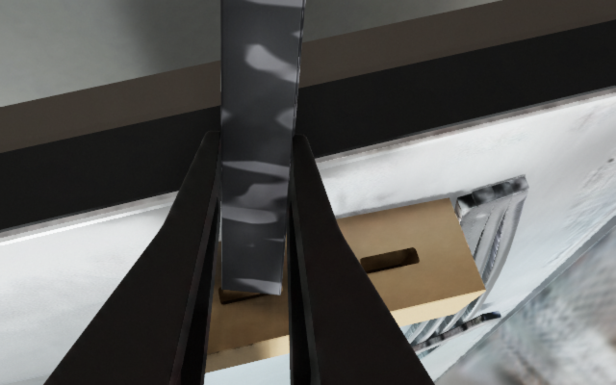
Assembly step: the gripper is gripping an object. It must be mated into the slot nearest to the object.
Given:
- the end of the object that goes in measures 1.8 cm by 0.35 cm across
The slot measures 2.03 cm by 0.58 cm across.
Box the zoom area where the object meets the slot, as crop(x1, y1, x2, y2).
crop(70, 60, 340, 330)
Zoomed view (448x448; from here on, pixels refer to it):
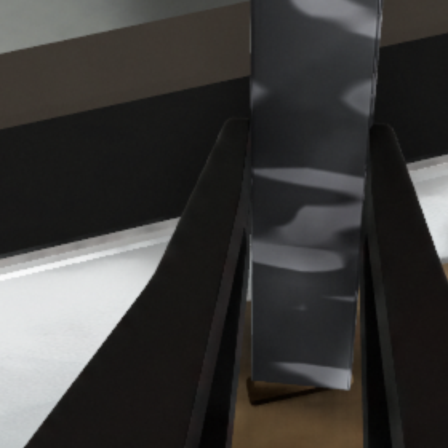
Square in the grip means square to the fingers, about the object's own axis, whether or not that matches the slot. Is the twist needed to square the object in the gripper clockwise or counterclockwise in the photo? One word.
counterclockwise
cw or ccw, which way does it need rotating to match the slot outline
ccw
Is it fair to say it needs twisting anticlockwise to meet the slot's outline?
Yes
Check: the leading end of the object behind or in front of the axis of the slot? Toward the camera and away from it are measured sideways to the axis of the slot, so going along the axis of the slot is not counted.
In front
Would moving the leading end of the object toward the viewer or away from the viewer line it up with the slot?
Away
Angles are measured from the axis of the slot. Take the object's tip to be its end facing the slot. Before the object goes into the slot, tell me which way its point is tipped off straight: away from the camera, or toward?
Toward
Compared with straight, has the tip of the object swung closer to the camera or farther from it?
closer
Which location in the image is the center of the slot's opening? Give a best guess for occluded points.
[300, 381]
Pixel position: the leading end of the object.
[301, 380]
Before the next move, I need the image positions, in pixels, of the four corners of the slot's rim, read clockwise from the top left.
[244, 378], [348, 356], [354, 384], [250, 406]
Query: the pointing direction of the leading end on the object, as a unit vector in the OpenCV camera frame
[-0.09, 0.77, 0.63]
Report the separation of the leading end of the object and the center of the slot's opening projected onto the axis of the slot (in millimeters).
9.2 mm
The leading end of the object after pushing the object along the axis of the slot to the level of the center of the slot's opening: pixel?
[300, 394]
